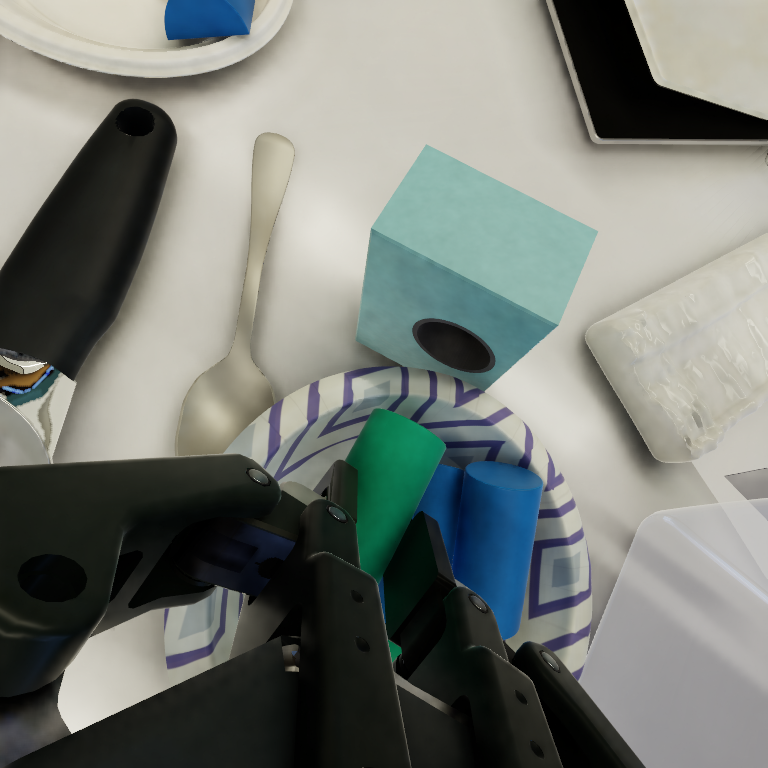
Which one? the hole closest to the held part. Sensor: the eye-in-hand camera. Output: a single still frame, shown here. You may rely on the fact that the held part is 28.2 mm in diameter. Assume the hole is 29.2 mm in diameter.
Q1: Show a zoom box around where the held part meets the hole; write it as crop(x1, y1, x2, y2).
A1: crop(240, 230, 570, 560)
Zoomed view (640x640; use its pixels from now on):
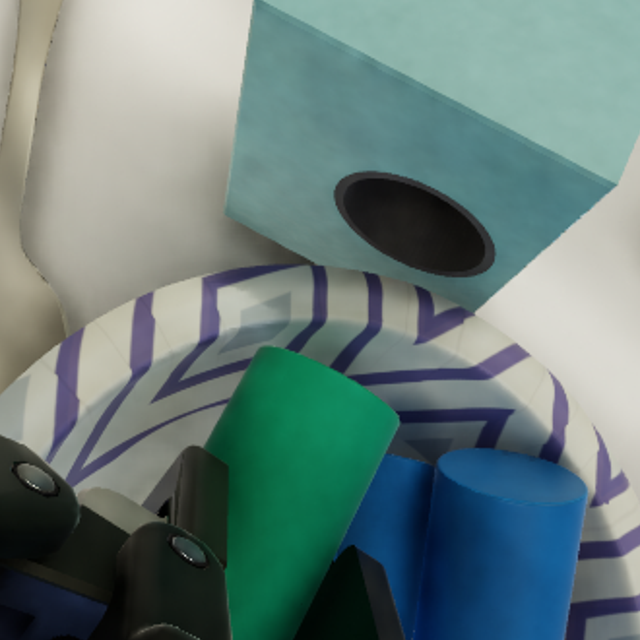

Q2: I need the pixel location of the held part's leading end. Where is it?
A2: [328, 384]

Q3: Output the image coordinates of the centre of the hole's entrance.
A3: [412, 227]

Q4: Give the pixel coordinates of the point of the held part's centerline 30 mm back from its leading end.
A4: [247, 539]

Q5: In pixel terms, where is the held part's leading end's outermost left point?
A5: [258, 347]

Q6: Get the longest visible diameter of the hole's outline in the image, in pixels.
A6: 154 px

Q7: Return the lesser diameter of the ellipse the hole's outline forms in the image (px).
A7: 72 px

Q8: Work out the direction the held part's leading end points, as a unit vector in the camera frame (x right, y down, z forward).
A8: [0.47, -0.85, 0.25]

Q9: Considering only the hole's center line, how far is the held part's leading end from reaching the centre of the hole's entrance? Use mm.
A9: 35.2 mm

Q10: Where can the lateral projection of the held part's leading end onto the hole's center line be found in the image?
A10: [331, 385]

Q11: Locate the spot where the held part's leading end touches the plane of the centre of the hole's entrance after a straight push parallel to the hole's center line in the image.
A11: [410, 226]

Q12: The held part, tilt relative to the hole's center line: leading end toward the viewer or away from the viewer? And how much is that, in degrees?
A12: Toward, 5 degrees

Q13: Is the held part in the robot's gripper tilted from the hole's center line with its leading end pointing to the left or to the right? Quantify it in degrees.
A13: Right, 1 degree
